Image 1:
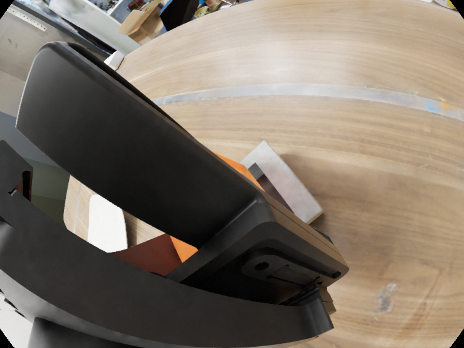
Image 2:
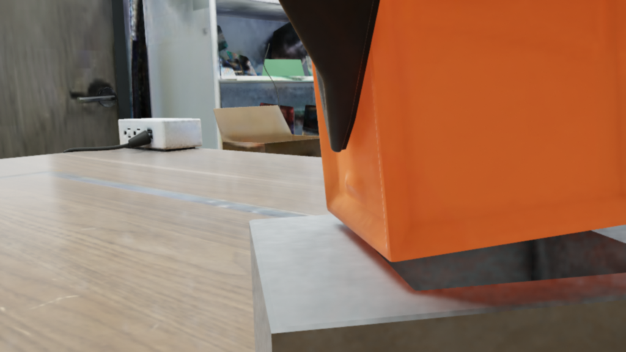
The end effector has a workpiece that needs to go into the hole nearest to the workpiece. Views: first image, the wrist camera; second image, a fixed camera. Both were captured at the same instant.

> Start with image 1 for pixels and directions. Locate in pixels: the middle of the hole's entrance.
(248, 208)

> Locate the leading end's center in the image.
(239, 211)

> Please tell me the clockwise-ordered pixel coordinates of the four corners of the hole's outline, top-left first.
(210, 201), (255, 162), (295, 214), (241, 253)

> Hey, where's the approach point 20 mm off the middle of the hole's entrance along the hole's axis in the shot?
(237, 206)

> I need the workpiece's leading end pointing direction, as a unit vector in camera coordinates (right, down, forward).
[0.55, 0.18, 0.82]

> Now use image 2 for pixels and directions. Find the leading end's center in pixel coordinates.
(464, 214)

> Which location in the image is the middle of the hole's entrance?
(488, 240)

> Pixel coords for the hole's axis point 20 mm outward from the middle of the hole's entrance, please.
(490, 155)

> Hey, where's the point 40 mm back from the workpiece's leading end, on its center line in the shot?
(451, 38)

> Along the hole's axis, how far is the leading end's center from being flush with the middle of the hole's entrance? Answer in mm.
6.4 mm

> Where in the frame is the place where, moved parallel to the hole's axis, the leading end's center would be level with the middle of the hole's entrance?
(463, 241)

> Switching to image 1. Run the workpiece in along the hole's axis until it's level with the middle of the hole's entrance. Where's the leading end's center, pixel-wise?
(243, 211)

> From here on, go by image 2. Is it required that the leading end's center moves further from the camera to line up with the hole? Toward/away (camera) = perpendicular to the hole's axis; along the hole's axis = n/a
Yes

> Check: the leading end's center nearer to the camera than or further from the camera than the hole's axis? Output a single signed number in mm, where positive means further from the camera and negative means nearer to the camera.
-2.2

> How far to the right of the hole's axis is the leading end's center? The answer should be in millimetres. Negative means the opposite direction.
-5.5

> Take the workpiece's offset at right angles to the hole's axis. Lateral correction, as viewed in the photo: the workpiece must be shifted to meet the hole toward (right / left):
Right

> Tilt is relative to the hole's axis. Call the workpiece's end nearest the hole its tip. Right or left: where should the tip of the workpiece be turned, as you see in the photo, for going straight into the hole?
left

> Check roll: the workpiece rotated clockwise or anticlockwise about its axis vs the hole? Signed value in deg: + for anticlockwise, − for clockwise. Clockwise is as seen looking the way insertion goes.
2
